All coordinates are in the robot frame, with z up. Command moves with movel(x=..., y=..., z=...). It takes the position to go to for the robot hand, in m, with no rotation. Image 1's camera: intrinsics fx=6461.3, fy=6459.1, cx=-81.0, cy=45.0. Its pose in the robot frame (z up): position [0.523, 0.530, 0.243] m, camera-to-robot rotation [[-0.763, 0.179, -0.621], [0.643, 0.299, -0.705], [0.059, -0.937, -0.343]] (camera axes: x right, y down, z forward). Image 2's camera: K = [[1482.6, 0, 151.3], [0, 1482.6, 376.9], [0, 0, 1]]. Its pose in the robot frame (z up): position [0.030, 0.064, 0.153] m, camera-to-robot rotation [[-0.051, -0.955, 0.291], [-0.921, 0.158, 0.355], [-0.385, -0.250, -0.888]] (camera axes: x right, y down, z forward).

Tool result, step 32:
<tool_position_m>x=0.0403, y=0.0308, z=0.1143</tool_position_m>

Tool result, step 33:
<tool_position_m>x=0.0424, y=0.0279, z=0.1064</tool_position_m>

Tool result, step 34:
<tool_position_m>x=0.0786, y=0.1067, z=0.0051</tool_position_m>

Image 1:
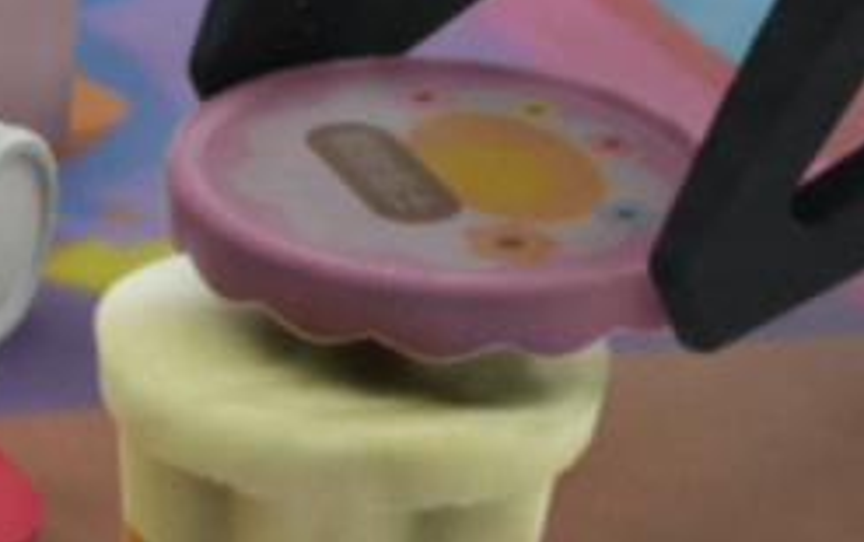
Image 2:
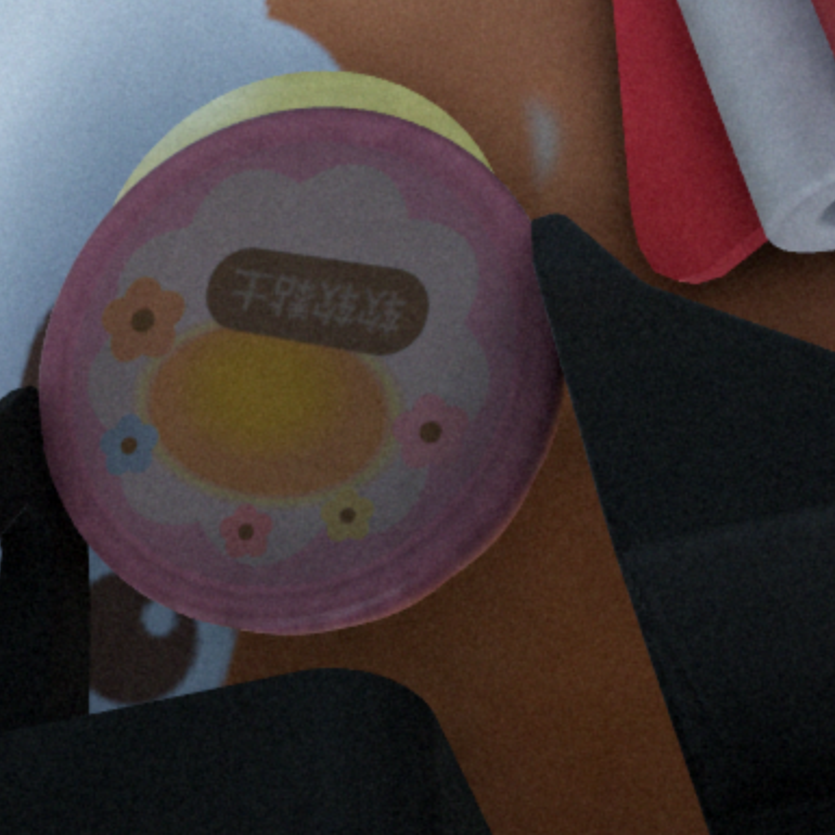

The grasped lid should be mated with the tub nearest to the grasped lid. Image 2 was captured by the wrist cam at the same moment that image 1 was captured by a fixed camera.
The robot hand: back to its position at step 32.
movel(x=0.0403, y=0.0308, z=0.1143)

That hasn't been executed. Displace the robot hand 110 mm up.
movel(x=0.0786, y=0.1067, z=0.1151)
